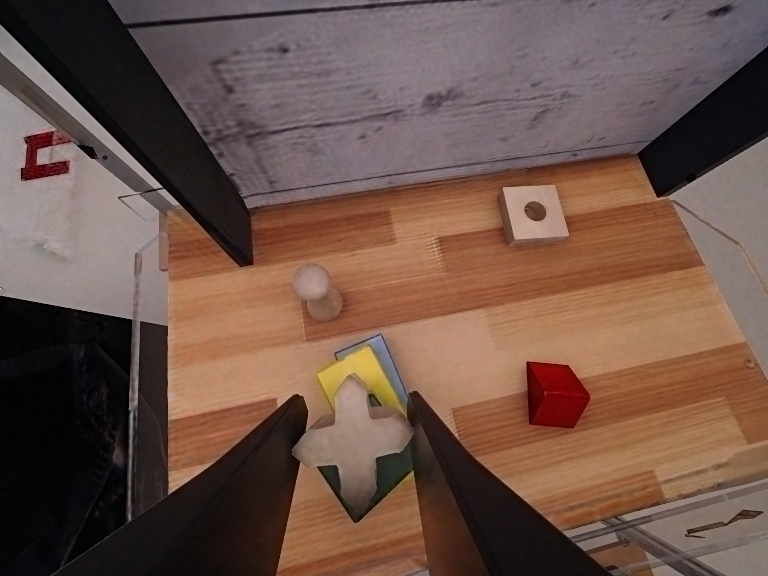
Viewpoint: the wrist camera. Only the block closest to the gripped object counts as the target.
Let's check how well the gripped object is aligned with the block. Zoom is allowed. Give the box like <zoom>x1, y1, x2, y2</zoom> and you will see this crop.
<zoom>200, 216, 560, 576</zoom>
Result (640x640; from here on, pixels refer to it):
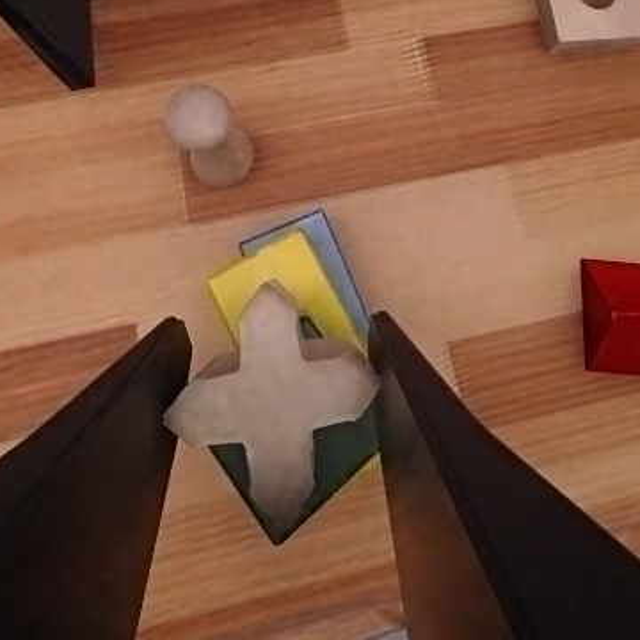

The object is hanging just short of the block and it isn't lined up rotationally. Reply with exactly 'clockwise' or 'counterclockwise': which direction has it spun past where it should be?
counterclockwise

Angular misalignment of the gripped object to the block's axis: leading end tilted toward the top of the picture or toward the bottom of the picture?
up

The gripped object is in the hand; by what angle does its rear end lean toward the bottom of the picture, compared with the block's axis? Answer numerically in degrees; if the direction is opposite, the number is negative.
2

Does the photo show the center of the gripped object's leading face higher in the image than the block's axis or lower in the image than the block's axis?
higher
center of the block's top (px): (291, 425)
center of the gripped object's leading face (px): (281, 368)
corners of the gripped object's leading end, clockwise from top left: (272, 276), (368, 352), (290, 468), (191, 385)
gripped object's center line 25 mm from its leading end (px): (273, 400)
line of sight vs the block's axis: 13°
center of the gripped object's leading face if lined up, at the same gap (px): (291, 427)
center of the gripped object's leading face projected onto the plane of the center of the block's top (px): (281, 367)
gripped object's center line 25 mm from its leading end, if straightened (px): (275, 395)
